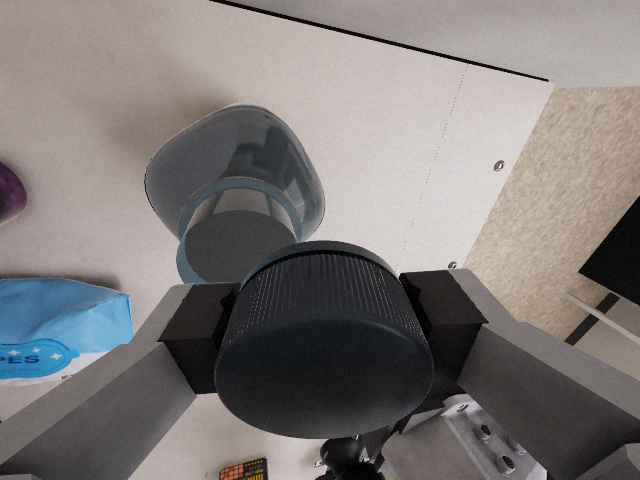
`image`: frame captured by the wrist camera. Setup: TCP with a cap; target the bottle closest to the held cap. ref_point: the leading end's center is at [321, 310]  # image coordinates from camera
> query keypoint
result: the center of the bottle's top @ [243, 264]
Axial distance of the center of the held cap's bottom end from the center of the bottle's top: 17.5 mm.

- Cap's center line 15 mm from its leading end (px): [324, 371]
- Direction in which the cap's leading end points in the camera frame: [-0.03, -0.51, 0.86]
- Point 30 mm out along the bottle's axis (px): [239, 366]
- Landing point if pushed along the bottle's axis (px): [307, 266]
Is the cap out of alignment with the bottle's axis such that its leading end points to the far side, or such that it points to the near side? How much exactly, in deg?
Far side, 1.2°
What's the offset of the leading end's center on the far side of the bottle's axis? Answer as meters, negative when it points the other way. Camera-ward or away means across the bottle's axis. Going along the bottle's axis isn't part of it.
0.0047
